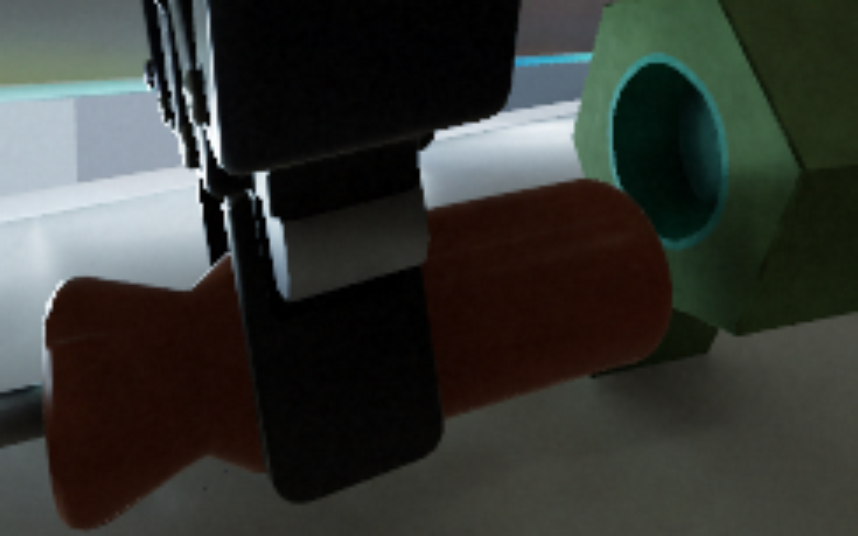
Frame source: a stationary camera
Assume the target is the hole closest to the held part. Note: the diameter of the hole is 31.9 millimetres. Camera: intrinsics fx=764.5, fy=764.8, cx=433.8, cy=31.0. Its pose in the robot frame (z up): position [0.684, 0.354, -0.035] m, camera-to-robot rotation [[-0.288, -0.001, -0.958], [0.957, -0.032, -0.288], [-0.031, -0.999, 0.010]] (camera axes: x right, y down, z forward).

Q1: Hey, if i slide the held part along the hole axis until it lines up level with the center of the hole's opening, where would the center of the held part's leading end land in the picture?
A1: [682, 254]

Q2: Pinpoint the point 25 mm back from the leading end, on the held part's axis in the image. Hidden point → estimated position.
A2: [495, 295]

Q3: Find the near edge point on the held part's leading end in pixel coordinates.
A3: [675, 262]

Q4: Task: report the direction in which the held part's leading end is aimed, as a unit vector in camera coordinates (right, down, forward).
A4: [0.92, -0.09, 0.38]

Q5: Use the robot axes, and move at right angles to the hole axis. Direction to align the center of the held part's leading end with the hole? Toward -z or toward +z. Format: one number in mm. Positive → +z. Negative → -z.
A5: +17.6

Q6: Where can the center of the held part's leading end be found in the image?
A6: [625, 262]

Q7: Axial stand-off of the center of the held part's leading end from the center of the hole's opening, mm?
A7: 11.6 mm

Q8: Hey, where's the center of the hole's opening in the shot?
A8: [661, 150]

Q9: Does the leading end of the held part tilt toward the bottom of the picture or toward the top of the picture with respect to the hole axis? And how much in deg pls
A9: 4° up

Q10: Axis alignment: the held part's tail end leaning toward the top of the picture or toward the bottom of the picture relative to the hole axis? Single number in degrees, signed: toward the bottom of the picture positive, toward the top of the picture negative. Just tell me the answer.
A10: +4

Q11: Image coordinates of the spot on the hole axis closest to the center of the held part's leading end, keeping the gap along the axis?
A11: [606, 155]

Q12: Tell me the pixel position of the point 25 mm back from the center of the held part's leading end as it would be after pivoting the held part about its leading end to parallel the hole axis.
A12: [492, 282]

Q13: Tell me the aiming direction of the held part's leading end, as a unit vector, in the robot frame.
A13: [-0.63, 0.78, 0.07]

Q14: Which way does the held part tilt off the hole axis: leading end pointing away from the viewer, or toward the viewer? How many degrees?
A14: 1° away

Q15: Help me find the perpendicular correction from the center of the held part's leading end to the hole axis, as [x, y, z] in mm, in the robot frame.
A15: [-4.0, -3.0, 17.6]

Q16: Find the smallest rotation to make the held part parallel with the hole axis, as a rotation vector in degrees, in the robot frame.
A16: [-3, -2, -2]

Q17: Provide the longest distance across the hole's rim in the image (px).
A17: 179

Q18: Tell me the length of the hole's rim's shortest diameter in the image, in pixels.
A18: 106

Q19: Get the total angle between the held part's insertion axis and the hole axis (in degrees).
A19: 4
